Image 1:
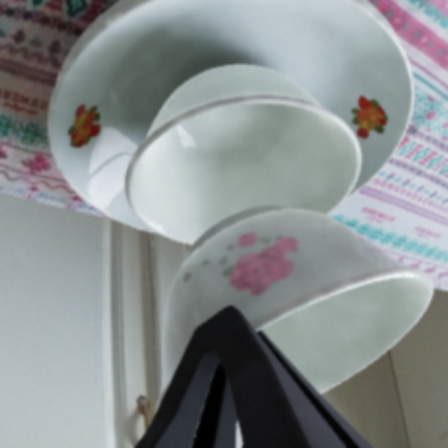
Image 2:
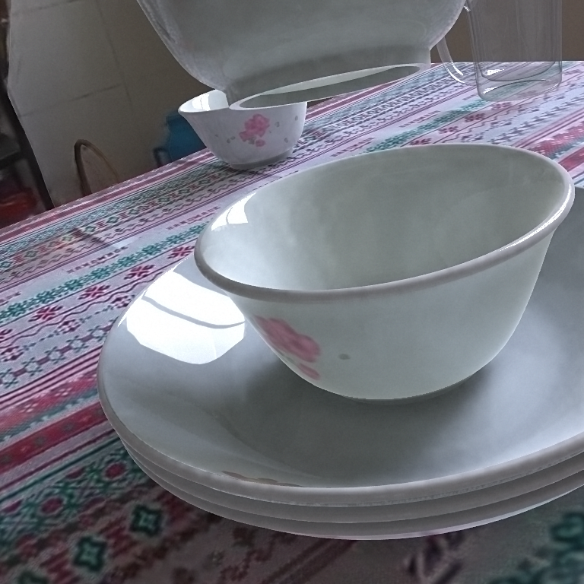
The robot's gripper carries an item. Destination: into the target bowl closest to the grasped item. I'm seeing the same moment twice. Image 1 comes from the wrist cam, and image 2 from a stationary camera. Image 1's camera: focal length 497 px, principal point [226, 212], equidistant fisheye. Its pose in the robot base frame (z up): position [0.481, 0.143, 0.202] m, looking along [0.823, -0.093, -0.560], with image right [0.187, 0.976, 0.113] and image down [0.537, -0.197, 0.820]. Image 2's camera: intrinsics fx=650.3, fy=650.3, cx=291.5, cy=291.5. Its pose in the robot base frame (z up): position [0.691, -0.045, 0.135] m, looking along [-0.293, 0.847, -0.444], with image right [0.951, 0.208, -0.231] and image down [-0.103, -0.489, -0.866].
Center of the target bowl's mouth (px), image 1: [246, 186]
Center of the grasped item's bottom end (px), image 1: [244, 251]
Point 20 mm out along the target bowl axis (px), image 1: [252, 223]
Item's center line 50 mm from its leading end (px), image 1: [299, 357]
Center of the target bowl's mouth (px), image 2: [374, 204]
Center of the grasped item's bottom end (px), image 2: [328, 88]
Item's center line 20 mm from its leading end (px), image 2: [314, 9]
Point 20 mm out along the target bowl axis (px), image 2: [361, 137]
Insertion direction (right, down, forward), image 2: [0.23, 0.87, 0.44]
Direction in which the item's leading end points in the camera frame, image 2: [0.19, 0.96, 0.19]
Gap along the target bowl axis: 35.7 mm
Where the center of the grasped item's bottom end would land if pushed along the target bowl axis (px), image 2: [354, 212]
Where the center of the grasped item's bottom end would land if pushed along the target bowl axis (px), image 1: [234, 181]

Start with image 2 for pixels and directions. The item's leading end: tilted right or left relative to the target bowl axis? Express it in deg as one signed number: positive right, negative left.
-2

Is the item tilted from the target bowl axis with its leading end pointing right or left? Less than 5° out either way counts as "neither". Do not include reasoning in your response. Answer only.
neither

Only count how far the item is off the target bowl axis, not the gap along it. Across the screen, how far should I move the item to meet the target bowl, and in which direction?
6.2 mm to the right

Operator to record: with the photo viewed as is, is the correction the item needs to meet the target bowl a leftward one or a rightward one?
Rightward

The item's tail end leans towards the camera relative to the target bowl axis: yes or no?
No

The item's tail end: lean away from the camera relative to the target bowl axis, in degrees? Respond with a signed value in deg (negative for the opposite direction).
+16

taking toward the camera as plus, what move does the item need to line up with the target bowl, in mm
-3.6 mm

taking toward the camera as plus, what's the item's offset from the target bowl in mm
+3.6 mm
